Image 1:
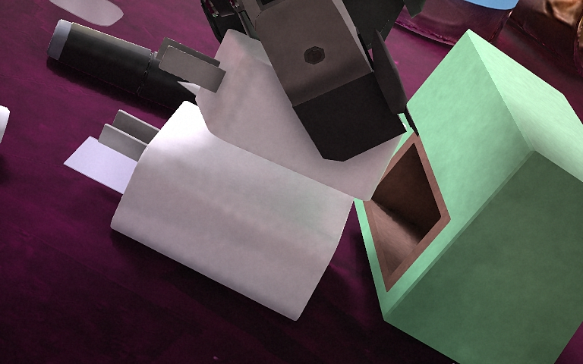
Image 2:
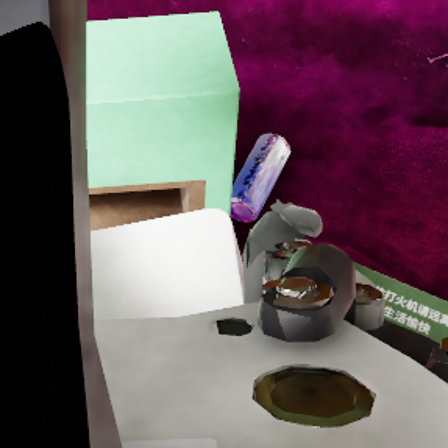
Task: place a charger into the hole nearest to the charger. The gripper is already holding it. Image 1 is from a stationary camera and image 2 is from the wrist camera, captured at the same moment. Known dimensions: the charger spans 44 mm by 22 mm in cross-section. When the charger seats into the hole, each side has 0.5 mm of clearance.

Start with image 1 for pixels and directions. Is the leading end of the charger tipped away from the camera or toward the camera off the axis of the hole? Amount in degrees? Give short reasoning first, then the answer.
If it were straight, the charger would be seen about 68° from end-on
It's seen about 71° from end-on
Its rear end leans 71 - 68 = 3° away from the camera, so its leading end points toward the camera
Final answer: Toward, 3°

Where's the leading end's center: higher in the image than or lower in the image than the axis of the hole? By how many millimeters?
Higher, 9.9 mm

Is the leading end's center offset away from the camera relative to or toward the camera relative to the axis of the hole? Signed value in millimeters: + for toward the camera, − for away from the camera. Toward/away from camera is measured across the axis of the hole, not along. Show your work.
Image 1: leading end at (372, 146), hole at (402, 206)
Image 2: leading end at (153, 242), hole at (115, 219)
Let g be the gap along the axis, d the offset away from image 1's camera, and s the offset downward in image 1
s ≈ -9.9 mm
In image 1 it looks 15.4 mm out along the axis: 0.91 g + 0.42 d + 0.01 s = 15.4
In image 2 it looks 10.1 mm across the axis (right is positive): -0.93 d + 0.36 s = 10.1
Solving: g = 23.8 mm, d = -14.7 mm
Final answer: 14.7

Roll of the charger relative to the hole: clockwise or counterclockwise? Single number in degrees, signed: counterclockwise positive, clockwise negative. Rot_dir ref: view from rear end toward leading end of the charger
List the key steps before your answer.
Across its leading end, its midline runs from (354, 181) to (391, 110)
Matched to the hole, that would run from (353, 178) to (392, 113)
So it's rolled about 13° counterclockwise
Final answer: 13

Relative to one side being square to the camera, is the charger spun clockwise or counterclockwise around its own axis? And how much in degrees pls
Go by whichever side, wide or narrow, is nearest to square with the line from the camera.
Clockwise, 8°

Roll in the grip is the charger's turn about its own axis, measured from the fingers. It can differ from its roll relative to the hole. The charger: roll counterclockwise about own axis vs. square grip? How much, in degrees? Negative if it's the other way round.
11

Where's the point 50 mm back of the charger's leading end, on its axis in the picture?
(207, 72)

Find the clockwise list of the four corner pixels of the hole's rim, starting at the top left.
(414, 142), (441, 217), (389, 276), (368, 196)

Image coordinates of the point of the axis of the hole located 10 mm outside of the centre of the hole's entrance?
(375, 189)

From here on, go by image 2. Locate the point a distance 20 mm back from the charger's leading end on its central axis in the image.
(158, 307)

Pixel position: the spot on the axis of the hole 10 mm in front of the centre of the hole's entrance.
(116, 243)

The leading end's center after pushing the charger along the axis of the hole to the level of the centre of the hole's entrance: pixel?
(147, 183)

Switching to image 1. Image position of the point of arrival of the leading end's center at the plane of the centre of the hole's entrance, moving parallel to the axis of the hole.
(439, 188)

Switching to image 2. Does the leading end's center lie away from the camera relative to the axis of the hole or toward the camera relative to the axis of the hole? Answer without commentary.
Toward

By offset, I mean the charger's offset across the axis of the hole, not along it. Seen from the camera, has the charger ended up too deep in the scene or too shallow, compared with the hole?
Too shallow
